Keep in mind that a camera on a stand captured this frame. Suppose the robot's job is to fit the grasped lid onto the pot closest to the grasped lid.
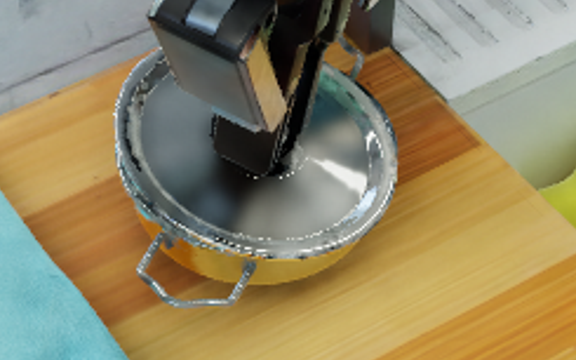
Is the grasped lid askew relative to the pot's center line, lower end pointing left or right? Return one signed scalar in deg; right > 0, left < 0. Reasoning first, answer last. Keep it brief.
Lower end at [255, 145]
10 mm back along its center line: [262, 127]
If it were straight, that would be at [256, 125]
The difference has a component of 6.7 px right
At about 2.98 px/mm, that's 6.7 / 2.98 = 2.2 mm
Its upper end leans asin(2.2 / 10) = 13° that way, so its lower end points left
Final answer: -13

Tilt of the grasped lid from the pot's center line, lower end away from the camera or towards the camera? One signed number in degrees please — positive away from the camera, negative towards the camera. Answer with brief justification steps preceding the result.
Lower end at [255, 145]
10 mm back along its center line: [262, 127]
If it were straight, that would be at [256, 125]
The difference has a component of 0.7 px towards the camera
At about 2.15 px/mm, that's 0.7 / 2.15 = 0.3 mm
Its upper end leans asin(0.3 / 10) = 2° that way, so its lower end points away from the camera
Final answer: 2

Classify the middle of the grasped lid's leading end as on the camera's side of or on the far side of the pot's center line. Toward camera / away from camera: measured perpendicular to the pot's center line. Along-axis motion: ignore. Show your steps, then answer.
Lower end at [255, 145], pot at [256, 145]
Gap along the axis ≈ 11.4 mm
Pushed straight on, it lands at [254, 168]
Its miss has a component of 23.5 px towards the camera
Scale that way ≈ 2.1 px/mm
Offset = 23.5 / 2.1 = 11.2 mm
Final answer: camera's side
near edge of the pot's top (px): [251, 255]
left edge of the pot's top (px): [114, 139]
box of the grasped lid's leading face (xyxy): [133, 53, 374, 247]
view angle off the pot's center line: 43°
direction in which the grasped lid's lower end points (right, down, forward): [-0.21, 0.56, 0.80]
